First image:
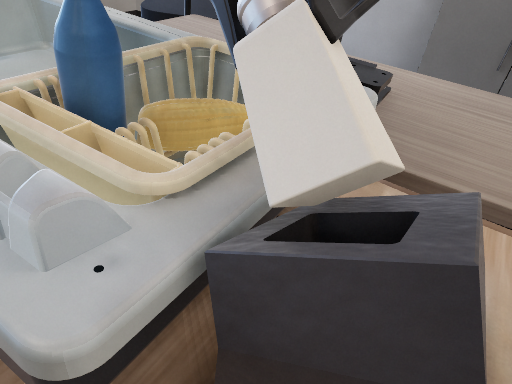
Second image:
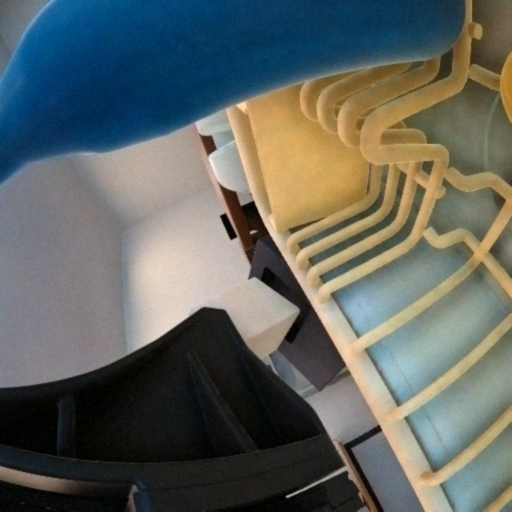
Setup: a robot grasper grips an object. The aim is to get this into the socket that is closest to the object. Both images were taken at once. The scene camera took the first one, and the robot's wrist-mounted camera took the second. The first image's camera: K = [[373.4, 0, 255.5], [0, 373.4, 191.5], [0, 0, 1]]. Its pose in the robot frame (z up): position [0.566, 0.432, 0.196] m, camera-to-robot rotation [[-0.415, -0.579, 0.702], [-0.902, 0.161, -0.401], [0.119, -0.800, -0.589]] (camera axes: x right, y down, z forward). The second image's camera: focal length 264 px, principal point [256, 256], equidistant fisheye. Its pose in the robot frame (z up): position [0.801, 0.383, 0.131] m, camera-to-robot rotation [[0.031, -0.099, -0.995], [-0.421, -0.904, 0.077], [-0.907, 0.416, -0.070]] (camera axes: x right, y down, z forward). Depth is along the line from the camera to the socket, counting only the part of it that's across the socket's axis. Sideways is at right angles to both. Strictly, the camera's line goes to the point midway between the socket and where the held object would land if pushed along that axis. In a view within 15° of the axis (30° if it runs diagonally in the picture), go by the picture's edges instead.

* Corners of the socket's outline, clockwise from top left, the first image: [259, 240], [311, 213], [420, 211], [398, 244]
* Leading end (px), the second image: [265, 314]
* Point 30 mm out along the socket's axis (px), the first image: [335, 132]
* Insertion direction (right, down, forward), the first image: [0.13, 0.99, 0.11]
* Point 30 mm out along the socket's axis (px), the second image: [242, 327]
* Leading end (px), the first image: [341, 189]
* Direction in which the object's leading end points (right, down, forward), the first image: [0.31, 0.94, -0.17]

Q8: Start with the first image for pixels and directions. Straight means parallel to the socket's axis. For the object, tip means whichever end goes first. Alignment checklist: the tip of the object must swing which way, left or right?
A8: left
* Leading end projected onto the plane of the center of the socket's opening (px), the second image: [278, 306]

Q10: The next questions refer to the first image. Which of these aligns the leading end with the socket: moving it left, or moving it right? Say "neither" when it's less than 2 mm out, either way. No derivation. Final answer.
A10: neither

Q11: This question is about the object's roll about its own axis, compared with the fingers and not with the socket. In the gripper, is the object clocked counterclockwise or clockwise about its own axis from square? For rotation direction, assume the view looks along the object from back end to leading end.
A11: Counterclockwise
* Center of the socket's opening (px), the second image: [278, 306]

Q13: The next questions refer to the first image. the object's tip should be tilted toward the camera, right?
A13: no

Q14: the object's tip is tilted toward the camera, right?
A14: yes
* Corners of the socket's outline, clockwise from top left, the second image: [265, 265], [311, 307], [291, 345], [253, 306]
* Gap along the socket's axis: 12 mm
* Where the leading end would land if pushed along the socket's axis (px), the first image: [345, 225]
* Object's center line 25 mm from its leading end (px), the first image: [315, 119]
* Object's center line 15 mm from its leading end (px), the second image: [251, 322]
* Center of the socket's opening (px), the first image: [344, 225]

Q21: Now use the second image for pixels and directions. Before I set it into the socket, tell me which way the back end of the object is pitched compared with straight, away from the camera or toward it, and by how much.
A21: Toward the camera by 20°
